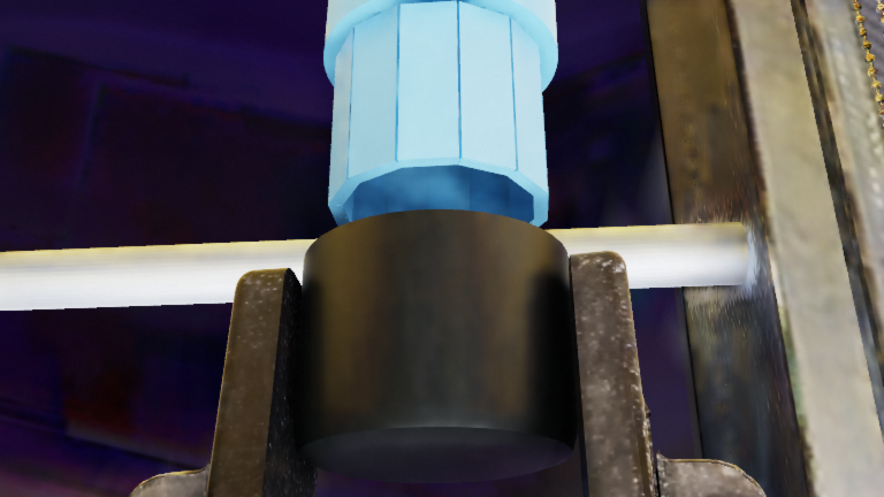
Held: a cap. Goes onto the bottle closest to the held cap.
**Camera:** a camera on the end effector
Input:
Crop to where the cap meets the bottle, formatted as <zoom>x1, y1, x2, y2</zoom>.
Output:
<zoom>160, 17, 640, 497</zoom>
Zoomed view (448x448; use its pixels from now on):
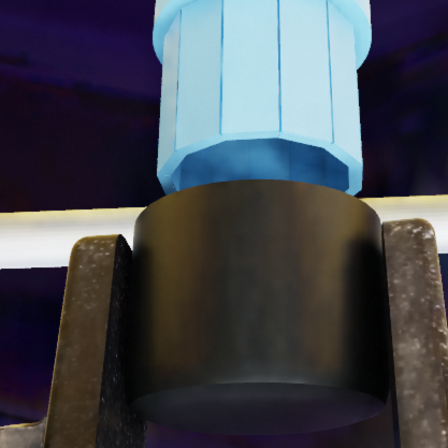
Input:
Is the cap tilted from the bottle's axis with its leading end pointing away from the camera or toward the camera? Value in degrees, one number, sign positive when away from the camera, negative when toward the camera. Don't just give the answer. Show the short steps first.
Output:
Leading end at (257, 232)
20 mm back along its center line: (259, 362)
If it were straight, that would be at (258, 361)
The difference has a component of 0.4 px away from the camera
At about 1.75 px/mm, that's 0.4 / 1.75 = 0.2 mm
Its back end leans asin(0.2 / 20) = 1° that way, so its leading end points toward the camera
Answer: -1
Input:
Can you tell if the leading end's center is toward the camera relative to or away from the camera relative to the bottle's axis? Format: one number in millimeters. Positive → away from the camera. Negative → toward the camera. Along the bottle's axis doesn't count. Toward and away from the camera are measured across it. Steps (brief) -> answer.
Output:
Leading end at (257, 232), bottle at (261, 182)
Gap along the axis ≈ 7.7 mm
Pushed straight on, it lands at (257, 187)
Its miss has a component of 4.5 px away from the camera
Scale that way ≈ 2.86 px/mm
Offset = 4.5 / 2.86 = 1.6 mm
Answer: 1.6
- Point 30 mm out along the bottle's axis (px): (262, 374)
